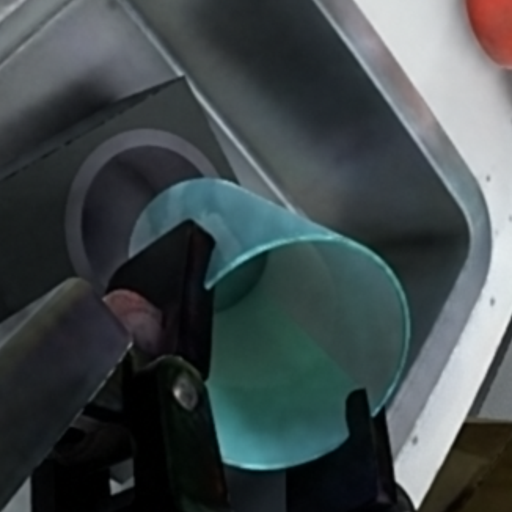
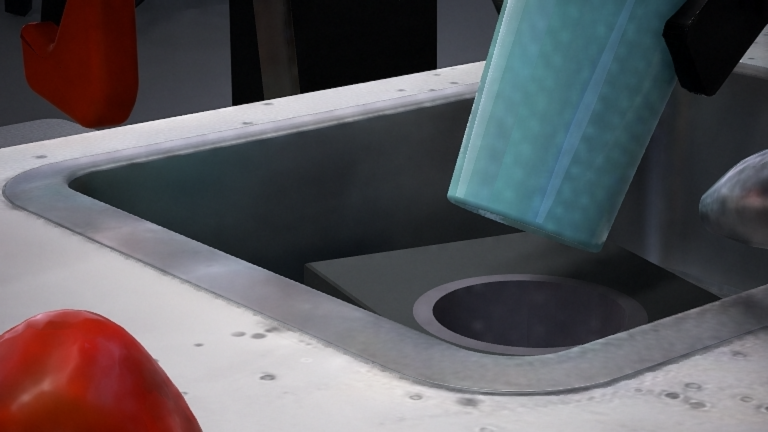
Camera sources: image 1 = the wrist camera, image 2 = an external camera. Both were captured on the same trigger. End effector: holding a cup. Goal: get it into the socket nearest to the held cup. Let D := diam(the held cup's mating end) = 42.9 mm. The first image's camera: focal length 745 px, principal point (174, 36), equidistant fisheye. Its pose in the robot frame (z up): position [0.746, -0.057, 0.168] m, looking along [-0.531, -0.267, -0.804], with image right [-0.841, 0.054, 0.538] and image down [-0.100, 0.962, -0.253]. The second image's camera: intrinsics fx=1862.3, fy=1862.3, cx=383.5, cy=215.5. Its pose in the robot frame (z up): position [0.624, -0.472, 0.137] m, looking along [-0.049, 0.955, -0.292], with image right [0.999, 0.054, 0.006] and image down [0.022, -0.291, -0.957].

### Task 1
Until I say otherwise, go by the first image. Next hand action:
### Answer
Swing the cup's rear end 18° toward the top of the picture and 19° away from the viewer, pivoting on its leading end. Shift the cup 6.7 mm toward the top of the picture and 2.2 mm toward the viewer. Then guide it straight in.
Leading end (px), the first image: (201, 248)
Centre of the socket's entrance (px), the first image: (154, 226)
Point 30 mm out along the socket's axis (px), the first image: (217, 221)
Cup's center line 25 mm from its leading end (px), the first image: (230, 282)
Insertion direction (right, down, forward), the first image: [-0.54, 0.25, 0.80]
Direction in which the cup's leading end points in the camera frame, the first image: [-0.24, -0.04, 0.97]
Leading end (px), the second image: (522, 227)
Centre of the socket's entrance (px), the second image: (529, 312)
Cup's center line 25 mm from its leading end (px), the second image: (557, 126)
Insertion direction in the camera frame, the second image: [-0.01, 0.96, 0.29]
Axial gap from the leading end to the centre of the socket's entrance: 18.8 mm
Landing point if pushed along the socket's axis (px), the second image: (520, 302)
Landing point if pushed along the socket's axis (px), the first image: (162, 250)

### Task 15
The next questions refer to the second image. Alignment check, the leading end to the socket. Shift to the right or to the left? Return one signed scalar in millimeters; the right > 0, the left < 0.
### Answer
2.4

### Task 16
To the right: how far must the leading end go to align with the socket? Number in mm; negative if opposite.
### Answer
2.4
